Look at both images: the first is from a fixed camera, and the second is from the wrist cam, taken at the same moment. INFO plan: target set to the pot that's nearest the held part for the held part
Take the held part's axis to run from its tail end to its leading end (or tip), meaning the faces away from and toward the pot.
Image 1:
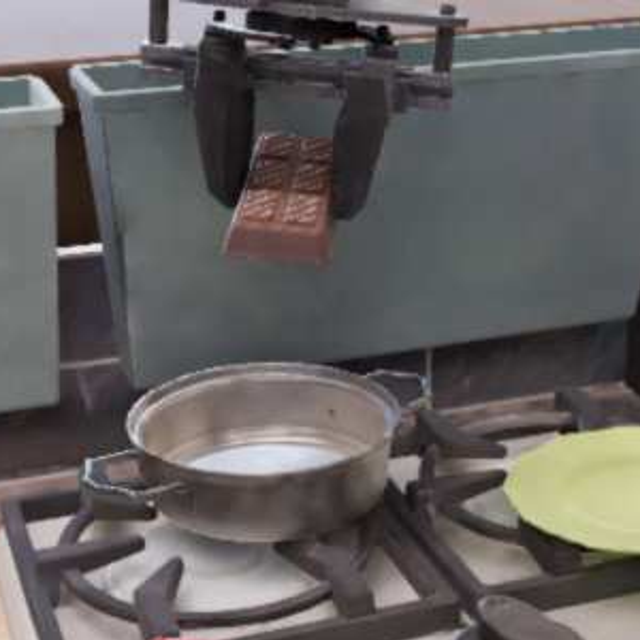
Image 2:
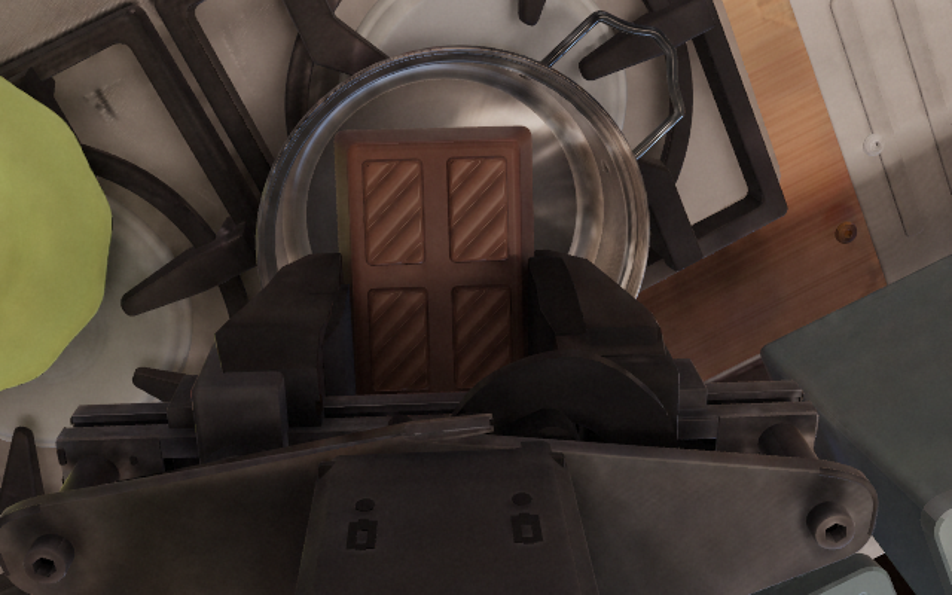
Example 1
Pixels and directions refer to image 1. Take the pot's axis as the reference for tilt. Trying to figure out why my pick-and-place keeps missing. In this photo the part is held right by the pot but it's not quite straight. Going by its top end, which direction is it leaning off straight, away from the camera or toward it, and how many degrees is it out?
Toward the camera, 13°
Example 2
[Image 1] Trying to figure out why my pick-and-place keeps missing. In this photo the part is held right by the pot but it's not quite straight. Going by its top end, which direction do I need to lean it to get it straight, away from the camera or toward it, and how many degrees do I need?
Away from the camera, 13°
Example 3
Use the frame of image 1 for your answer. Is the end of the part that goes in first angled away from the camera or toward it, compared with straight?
away
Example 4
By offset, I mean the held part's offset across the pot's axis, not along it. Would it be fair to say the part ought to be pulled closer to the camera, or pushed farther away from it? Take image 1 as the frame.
pushed
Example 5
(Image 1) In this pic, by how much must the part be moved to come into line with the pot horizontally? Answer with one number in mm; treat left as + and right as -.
+11.2 mm
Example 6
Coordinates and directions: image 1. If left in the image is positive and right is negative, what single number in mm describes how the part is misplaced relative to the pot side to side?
-11.2 mm
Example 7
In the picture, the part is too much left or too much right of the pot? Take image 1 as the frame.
Too much right
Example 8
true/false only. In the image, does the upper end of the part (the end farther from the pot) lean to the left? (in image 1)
false
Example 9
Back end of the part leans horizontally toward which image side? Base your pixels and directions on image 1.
Right
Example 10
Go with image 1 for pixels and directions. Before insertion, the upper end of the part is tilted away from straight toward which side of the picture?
Right
